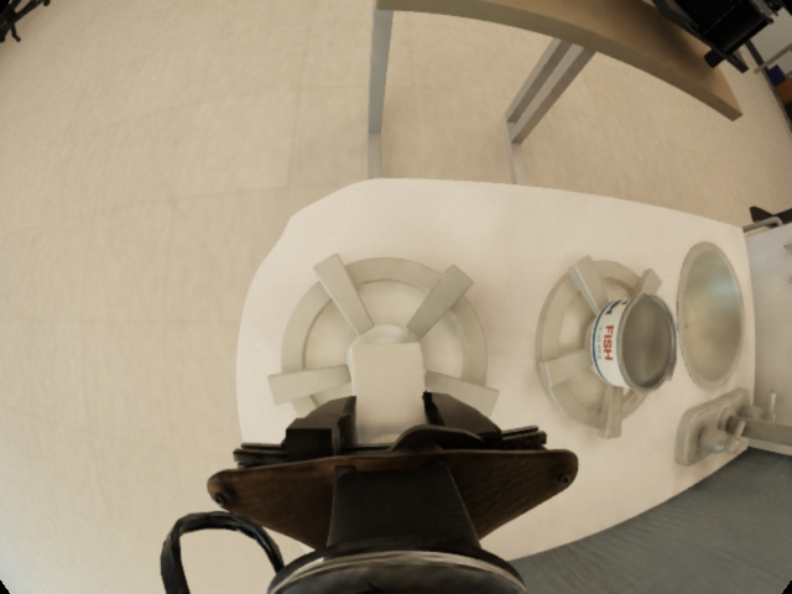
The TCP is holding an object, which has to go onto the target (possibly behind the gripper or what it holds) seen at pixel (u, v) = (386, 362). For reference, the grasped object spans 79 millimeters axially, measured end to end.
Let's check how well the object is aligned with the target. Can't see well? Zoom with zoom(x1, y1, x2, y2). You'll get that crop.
zoom(290, 310, 470, 490)
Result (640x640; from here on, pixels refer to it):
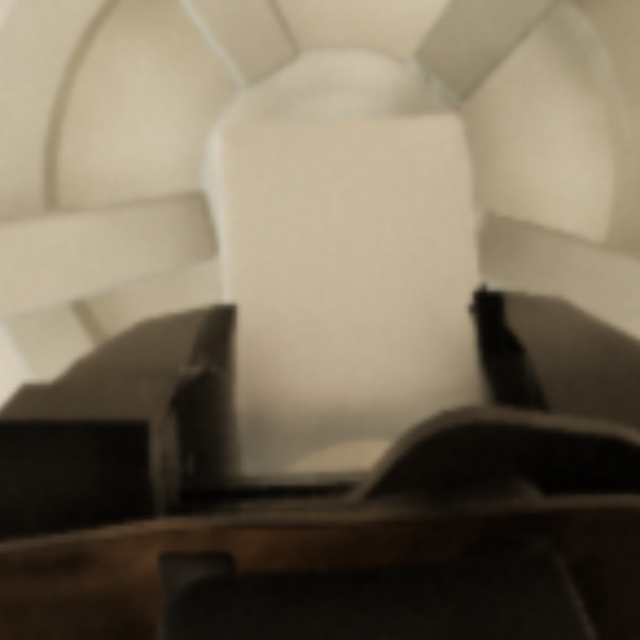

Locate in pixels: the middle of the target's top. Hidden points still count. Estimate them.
(341, 184)

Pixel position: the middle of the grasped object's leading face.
(342, 225)

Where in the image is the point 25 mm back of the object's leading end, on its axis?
(350, 321)

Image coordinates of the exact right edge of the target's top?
(442, 184)

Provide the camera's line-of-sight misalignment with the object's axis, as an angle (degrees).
31

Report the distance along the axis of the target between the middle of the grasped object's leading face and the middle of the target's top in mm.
Can't tell exactly from nearly end-on: roughly 11 to 33 mm. A side view would settle it.

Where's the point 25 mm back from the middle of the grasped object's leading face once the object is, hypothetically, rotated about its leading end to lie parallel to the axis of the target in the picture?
(354, 248)

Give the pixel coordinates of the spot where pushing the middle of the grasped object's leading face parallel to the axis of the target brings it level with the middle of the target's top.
(334, 209)

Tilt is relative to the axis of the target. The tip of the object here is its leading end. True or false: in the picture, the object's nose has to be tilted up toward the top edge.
False

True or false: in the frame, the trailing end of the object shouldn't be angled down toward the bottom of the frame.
True

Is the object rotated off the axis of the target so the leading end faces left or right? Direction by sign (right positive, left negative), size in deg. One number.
1

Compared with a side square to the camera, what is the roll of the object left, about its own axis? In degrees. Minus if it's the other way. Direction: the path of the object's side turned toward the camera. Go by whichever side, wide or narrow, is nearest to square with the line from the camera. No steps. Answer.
-2

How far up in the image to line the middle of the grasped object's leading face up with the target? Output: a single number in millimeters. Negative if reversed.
4

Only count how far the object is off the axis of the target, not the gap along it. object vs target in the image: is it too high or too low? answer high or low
low
